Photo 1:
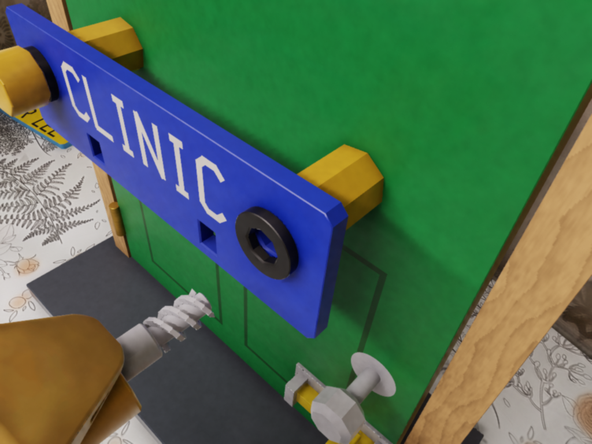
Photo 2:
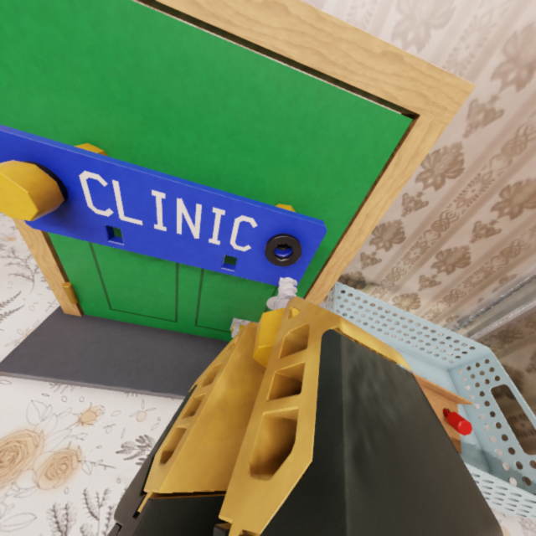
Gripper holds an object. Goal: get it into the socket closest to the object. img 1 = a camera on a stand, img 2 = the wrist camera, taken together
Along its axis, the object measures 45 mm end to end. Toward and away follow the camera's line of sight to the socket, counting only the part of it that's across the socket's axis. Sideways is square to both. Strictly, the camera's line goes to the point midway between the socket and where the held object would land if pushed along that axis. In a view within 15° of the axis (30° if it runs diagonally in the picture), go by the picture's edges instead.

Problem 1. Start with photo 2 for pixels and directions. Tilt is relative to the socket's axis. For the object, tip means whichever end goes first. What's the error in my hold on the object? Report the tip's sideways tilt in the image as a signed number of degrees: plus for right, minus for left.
5°
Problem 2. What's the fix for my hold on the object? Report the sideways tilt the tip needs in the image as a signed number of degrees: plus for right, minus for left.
-5°
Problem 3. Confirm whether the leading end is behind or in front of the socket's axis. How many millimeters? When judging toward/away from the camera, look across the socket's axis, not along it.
behind, 2.6 mm
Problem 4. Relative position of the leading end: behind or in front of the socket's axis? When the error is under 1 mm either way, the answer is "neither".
behind
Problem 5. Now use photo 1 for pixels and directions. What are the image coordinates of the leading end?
[205, 301]
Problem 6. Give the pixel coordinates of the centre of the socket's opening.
[261, 246]
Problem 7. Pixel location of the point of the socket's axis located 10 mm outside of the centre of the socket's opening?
[236, 264]
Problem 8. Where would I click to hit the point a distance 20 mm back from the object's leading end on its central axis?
[141, 346]
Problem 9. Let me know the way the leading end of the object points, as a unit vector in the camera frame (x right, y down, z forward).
[0.72, -0.49, 0.48]
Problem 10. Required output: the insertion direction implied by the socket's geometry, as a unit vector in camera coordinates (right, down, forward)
[0.68, -0.48, 0.56]
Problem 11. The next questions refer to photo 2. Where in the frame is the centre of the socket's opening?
[283, 252]
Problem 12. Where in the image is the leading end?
[288, 280]
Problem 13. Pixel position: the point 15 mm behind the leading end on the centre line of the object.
[286, 301]
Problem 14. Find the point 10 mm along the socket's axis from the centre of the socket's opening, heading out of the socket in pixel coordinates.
[283, 261]
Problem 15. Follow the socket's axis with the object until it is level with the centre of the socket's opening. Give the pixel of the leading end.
[286, 255]
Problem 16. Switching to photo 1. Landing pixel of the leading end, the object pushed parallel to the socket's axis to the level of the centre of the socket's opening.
[267, 255]
